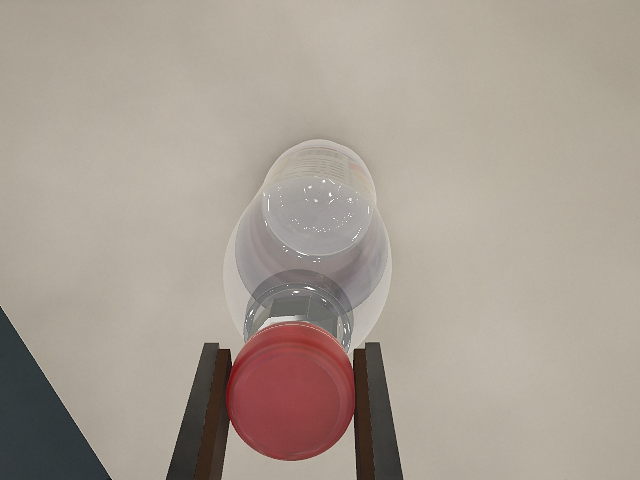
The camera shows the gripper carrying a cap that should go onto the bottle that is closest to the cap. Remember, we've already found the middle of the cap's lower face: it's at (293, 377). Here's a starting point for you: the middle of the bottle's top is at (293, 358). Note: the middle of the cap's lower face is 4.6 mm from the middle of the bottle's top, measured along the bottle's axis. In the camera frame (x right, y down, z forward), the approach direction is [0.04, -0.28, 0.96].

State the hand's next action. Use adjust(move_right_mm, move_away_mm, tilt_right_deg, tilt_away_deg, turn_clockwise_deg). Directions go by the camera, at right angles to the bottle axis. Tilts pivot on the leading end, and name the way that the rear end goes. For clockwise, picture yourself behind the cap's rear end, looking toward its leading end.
adjust(-0.8, -3.3, -1, 9, 0)
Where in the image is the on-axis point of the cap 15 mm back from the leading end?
(290, 399)
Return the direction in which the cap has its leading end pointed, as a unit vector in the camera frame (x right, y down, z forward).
[0.00, -0.14, 0.99]
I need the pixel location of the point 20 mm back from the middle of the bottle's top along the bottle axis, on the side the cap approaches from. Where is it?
(287, 396)
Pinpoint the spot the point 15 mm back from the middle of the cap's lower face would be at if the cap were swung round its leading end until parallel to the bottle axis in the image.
(288, 407)
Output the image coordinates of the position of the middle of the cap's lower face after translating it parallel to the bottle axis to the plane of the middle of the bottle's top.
(294, 369)
